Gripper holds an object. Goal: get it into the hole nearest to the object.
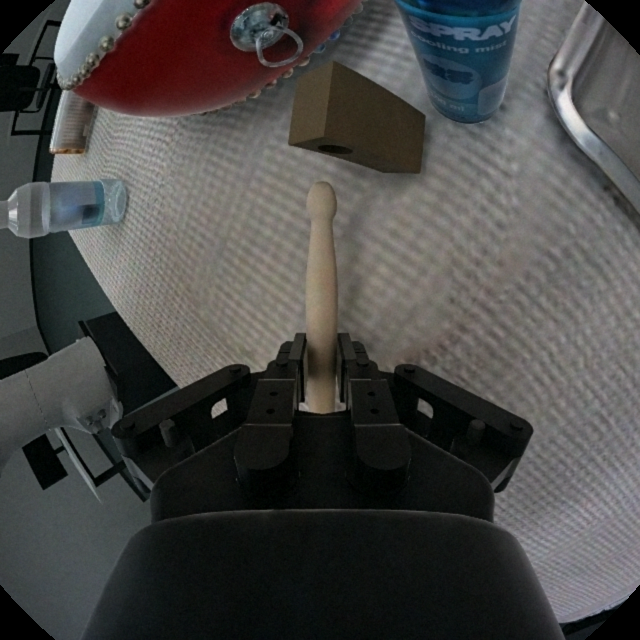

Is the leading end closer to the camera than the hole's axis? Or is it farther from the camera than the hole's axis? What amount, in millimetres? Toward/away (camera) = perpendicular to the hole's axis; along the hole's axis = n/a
farther, 8.2 mm
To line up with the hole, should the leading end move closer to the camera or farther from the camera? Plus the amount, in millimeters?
closer, 8.2 mm
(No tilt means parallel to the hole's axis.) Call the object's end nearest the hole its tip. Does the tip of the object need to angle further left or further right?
Further right
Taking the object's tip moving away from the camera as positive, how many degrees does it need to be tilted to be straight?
3°
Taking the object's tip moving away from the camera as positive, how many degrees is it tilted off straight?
-3°
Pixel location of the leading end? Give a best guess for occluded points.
[321, 181]
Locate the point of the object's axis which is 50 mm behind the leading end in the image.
[322, 289]
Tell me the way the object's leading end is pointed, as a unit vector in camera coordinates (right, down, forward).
[0.00, -0.92, -0.39]
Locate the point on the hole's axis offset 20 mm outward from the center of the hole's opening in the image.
[329, 195]
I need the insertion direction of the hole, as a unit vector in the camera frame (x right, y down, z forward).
[0.11, -0.93, -0.35]
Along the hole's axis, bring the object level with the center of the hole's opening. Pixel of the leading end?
[325, 152]
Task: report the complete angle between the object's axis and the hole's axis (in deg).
7°
